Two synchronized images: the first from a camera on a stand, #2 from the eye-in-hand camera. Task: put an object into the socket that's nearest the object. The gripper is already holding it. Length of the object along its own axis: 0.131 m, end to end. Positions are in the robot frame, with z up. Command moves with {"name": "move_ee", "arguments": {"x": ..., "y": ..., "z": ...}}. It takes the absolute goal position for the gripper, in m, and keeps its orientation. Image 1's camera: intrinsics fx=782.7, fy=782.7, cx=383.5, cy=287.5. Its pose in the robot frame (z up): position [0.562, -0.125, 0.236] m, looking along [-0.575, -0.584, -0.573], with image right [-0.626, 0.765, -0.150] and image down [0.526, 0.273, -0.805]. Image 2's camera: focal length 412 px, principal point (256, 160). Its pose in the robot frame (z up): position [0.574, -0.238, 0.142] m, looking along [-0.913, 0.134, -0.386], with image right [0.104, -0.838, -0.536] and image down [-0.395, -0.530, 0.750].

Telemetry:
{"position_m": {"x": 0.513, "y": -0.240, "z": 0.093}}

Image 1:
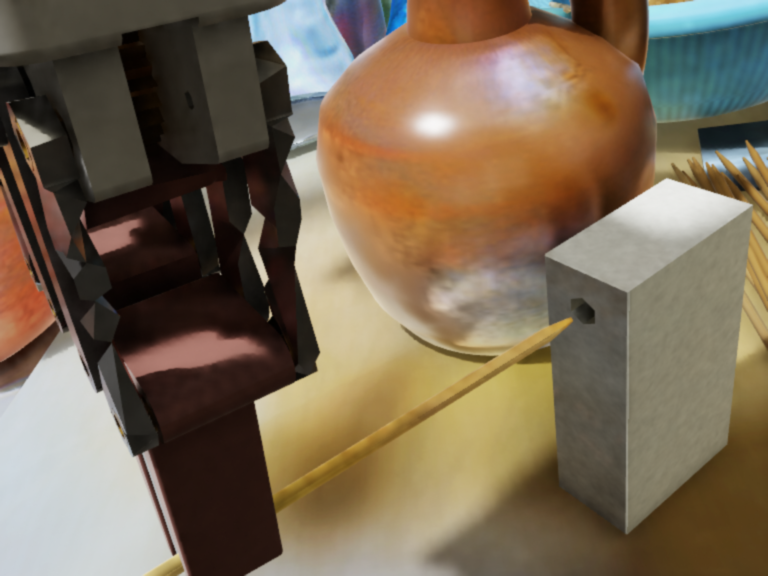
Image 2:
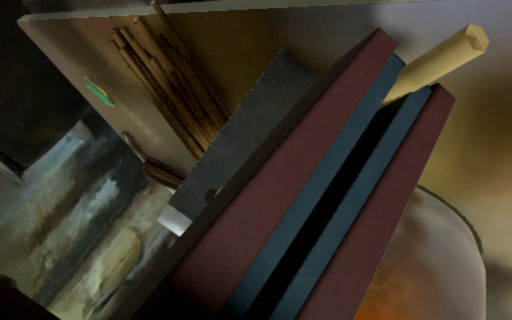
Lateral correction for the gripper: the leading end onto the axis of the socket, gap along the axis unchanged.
{"name": "move_ee", "arguments": {"x": 0.513, "y": -0.241, "z": 0.092}}
